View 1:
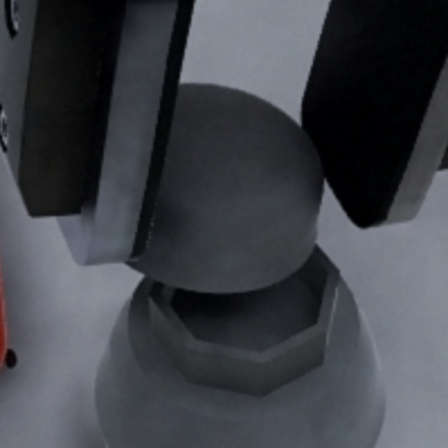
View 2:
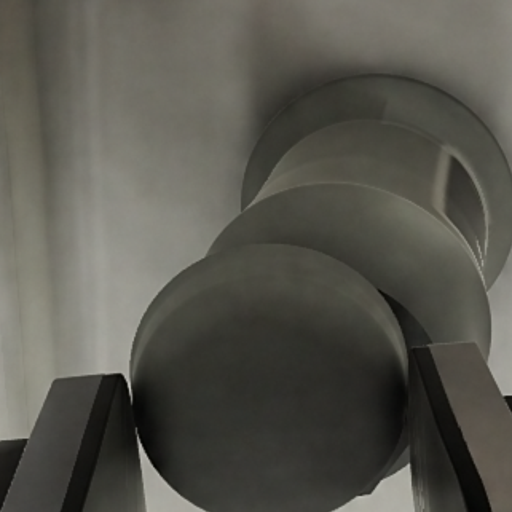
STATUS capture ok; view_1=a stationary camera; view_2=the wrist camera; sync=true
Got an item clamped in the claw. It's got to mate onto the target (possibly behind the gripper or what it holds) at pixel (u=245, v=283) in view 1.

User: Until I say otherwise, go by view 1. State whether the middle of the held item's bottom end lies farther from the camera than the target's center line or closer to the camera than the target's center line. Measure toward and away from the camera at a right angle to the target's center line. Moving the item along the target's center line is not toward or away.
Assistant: Farther

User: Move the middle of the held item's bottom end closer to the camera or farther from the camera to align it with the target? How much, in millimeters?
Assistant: 7.2 mm closer

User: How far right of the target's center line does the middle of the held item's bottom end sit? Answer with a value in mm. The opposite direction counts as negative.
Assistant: -5.8

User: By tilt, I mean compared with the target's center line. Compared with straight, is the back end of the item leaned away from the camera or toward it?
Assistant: Away from the camera

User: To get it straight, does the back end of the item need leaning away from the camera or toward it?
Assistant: Toward the camera

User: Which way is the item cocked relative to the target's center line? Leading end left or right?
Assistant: Left

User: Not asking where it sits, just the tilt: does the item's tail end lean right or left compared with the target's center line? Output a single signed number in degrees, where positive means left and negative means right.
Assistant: -10

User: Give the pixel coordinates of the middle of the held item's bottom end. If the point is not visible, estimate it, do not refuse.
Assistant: [201, 205]

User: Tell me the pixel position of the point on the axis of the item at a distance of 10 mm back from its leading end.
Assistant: [216, 144]

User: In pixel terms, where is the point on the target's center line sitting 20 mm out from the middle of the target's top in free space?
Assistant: [251, 174]

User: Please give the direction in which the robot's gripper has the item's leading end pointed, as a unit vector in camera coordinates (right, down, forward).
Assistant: [-0.20, 0.74, 0.64]

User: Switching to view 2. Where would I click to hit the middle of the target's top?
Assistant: [309, 420]

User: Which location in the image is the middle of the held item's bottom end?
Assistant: [269, 377]

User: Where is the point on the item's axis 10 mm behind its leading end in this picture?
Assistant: [270, 419]

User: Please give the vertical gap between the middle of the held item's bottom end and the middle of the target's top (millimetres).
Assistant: 6.1

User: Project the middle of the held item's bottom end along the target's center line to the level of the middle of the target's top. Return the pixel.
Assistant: [280, 351]

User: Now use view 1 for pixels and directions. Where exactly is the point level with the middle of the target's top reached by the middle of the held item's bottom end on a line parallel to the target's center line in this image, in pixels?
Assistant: [200, 237]

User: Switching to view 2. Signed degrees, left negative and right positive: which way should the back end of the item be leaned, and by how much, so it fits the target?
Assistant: -10°

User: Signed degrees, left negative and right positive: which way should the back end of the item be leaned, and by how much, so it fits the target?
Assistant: -10°
